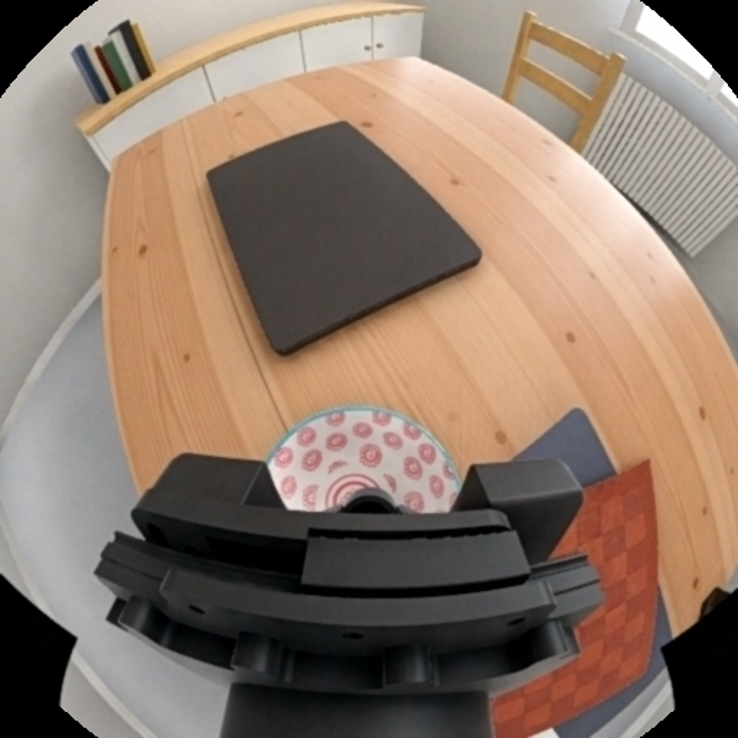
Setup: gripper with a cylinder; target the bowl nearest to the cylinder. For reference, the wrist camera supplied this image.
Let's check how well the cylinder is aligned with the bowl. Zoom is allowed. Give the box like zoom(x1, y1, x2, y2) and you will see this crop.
zoom(160, 260, 570, 670)
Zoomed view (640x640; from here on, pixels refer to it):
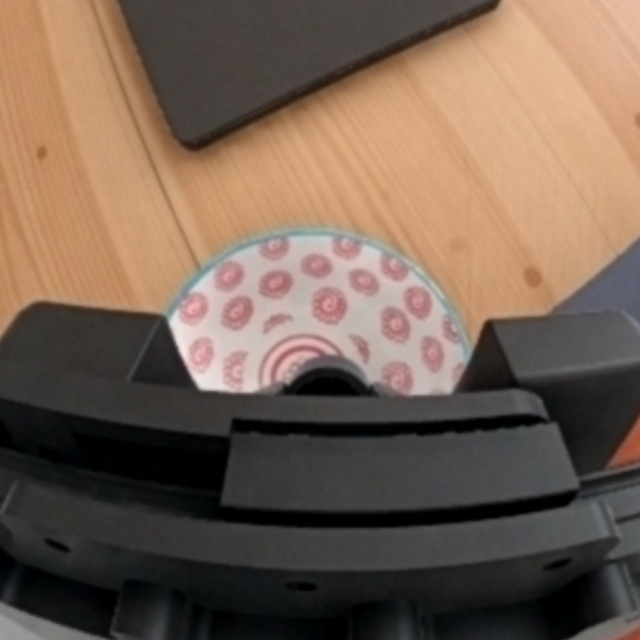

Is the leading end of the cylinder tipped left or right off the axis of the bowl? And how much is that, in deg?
Can't tell exactly from this view: somewhere between 12 deg left and 35 deg right. A closer look or another angle would help.

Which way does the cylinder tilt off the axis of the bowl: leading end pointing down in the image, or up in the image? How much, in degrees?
Can't tell exactly from this view: somewhere between 15 deg up and 33 deg down. I'd look again from closer, or from another side.

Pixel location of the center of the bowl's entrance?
(308, 390)

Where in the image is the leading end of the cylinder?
(328, 393)

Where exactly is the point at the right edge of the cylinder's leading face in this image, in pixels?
(370, 392)

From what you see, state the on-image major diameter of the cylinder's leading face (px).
82 px

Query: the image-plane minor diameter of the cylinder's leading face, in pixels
76 px

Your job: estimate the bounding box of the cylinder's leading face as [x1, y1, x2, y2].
[288, 353, 369, 430]

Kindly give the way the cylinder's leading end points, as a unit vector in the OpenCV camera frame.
[0.02, 0.20, 0.98]

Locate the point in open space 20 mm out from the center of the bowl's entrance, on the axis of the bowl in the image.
(305, 398)

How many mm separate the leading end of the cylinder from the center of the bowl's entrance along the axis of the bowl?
Can't tell exactly from nearly end-on: roughly 0 to 13 mm. A look from the side would settle it.

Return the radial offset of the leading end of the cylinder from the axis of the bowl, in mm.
7 mm
